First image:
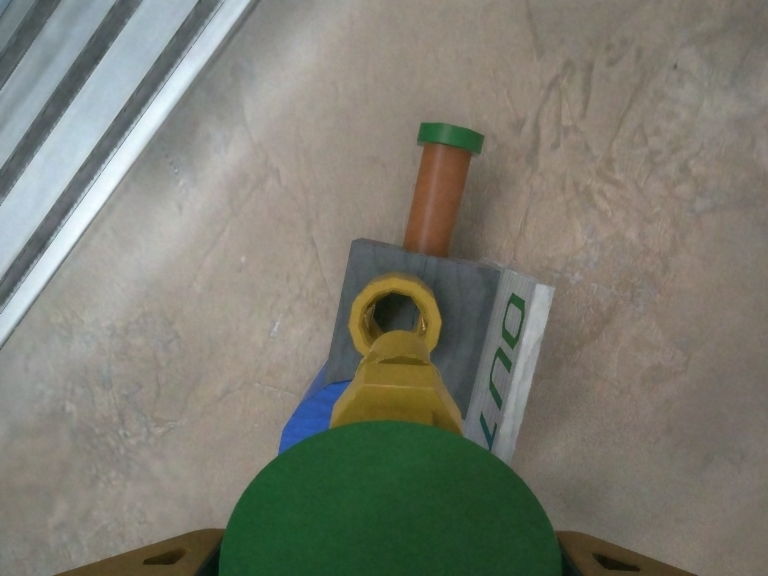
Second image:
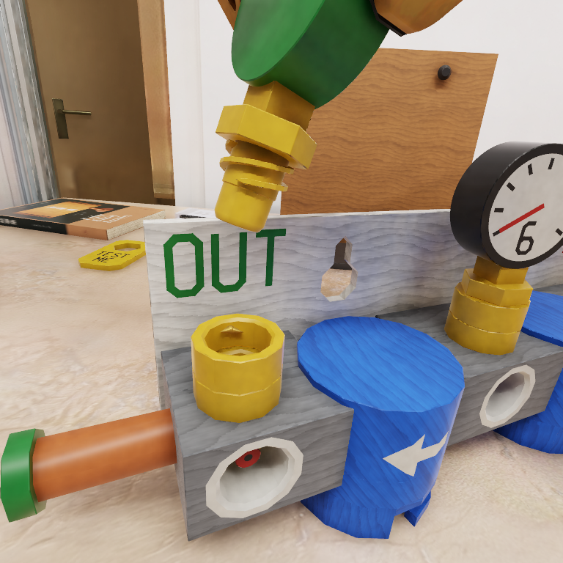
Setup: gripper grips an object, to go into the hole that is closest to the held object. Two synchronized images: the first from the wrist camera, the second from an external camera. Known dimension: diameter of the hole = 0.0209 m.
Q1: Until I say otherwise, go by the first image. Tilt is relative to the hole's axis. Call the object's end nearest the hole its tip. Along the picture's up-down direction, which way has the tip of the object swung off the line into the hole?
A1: Upward
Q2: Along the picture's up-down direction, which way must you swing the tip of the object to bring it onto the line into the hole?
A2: Downward
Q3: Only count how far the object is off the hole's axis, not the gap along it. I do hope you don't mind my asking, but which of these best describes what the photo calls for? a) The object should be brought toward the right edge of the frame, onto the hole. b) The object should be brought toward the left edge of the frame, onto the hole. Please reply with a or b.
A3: b
